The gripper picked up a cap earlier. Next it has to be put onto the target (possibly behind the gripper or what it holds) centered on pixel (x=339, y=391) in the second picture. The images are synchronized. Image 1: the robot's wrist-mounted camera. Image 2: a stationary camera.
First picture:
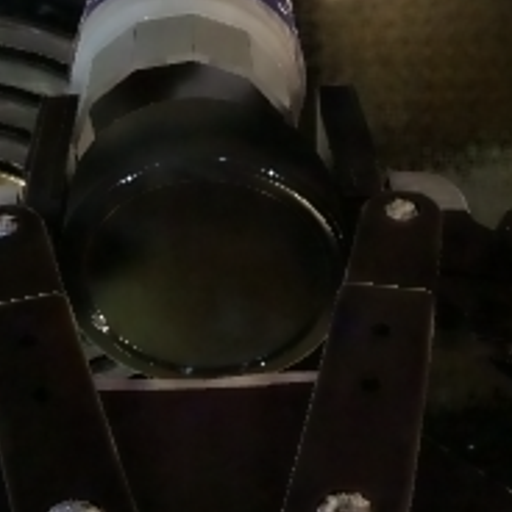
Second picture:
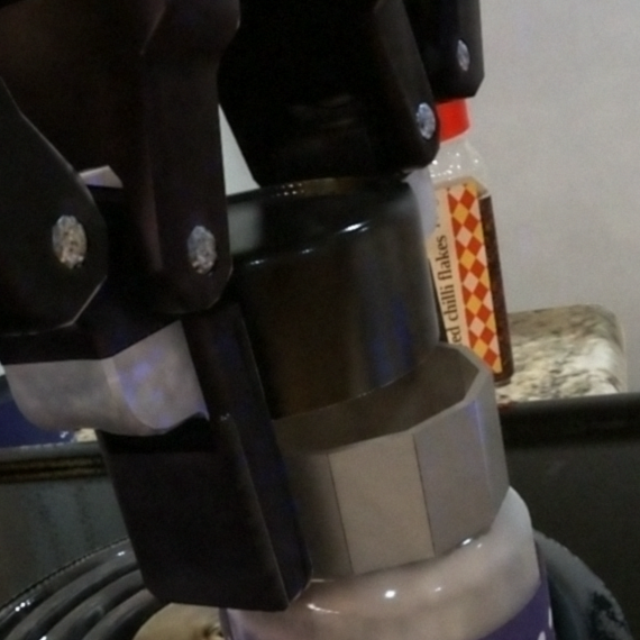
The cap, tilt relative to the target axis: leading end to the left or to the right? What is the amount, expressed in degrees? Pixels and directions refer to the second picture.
Left, 1 deg
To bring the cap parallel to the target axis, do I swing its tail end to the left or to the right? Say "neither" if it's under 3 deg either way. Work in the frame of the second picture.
neither
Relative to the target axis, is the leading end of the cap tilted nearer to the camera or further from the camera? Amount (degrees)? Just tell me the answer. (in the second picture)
Further, 1 deg
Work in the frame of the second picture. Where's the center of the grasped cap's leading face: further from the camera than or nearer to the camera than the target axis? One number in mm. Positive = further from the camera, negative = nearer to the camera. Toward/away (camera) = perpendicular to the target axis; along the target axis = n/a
2.4
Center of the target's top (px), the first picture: (184, 157)
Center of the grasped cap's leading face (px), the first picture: (200, 211)
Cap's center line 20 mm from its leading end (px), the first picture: (203, 281)
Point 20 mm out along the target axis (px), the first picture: (184, 223)
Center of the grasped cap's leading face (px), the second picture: (271, 367)
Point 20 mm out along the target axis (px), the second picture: (309, 247)
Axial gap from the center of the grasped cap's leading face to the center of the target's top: 4.5 mm
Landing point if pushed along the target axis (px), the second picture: (278, 397)
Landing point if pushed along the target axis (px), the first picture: (200, 197)
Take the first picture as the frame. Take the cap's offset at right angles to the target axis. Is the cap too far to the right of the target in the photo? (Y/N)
Y
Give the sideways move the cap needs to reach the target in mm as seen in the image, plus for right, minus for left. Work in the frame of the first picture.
-2.7 mm
